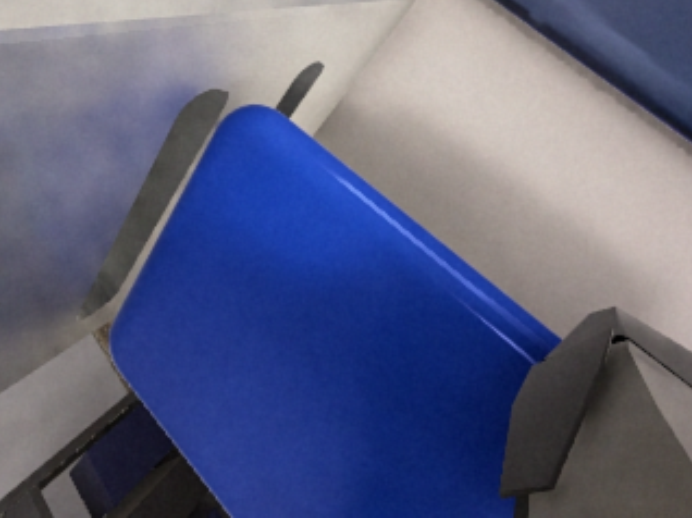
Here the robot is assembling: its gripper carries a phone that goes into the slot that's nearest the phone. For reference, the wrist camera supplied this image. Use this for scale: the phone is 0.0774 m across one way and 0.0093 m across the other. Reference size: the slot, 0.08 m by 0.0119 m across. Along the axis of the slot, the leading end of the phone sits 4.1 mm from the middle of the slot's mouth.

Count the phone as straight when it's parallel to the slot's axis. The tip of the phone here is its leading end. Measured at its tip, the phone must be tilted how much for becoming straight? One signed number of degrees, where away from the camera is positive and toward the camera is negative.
-1.9°
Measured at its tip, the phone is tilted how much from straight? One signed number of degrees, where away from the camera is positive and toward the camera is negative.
+1.9°
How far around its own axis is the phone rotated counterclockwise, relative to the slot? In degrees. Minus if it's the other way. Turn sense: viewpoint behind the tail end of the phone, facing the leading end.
-6.6
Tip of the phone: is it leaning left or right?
Left.
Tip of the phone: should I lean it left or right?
Right.
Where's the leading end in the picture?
(162, 233)
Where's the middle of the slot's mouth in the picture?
(139, 227)
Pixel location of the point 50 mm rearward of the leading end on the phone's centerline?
(356, 440)
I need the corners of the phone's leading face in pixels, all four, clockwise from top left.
(222, 105), (242, 100), (121, 320), (100, 336)
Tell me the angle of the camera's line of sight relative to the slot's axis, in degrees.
72.1°
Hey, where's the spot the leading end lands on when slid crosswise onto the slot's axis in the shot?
(151, 242)
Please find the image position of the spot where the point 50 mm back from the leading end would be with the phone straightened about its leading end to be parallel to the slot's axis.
(334, 465)
